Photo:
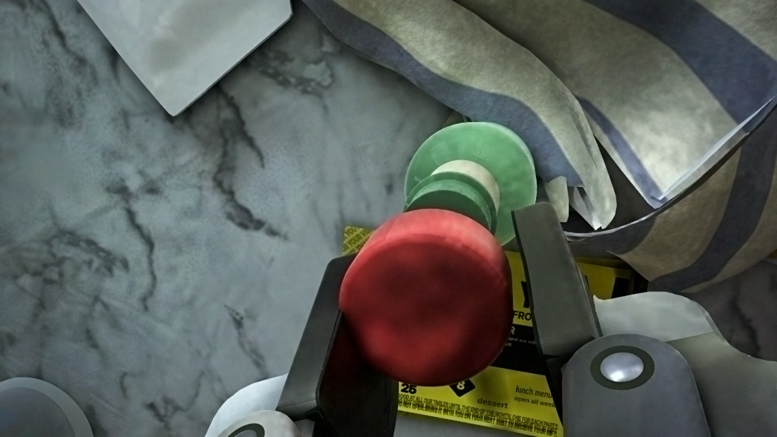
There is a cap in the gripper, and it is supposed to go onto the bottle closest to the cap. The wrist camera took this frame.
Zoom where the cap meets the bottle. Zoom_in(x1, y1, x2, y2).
zoom_in(300, 110, 550, 360)
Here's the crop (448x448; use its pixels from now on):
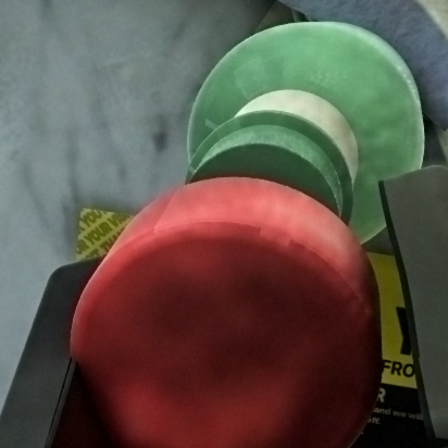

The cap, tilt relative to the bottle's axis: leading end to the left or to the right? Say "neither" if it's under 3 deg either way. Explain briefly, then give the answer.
Leading end at (238, 305)
10 mm back along its center line: (225, 353)
If it were straight, that would be at (228, 339)
The difference has a component of 3.2 px to the left
At about 11.72 px/mm, that's 3.2 / 11.72 = 0.3 mm
Its rear end leans asin(0.3 / 10) = 2° that way, so its leading end points to the right
Answer: neither

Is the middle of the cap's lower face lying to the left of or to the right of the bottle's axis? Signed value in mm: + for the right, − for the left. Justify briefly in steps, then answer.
Leading end at (238, 305), bottle at (257, 224)
Gap along the axis ≈ 35.7 mm
Pushed straight on, it lands at (260, 225)
Its miss has a component of 3.0 px to the right
Scale that way ≈ 7.81 px/mm
Offset = 3.0 / 7.81 = 0.4 mm
Answer: 0.4

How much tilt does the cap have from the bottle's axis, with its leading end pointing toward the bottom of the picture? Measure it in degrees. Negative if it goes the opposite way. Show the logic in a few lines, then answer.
Leading end at (238, 305)
10 mm back along its center line: (225, 353)
If it were straight, that would be at (228, 339)
The difference has a component of 13.9 px toward the bottom of the picture
At about 11.21 px/mm, that's 13.9 / 11.21 = 1.2 mm
Its rear end leans asin(1.2 / 10) = 7° that way, so its leading end points toward the top of the picture
Answer: -7
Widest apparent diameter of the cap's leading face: 279 px
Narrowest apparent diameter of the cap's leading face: 247 px
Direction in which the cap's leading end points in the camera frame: [0.18, -0.30, 0.94]
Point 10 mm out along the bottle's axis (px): (252, 241)
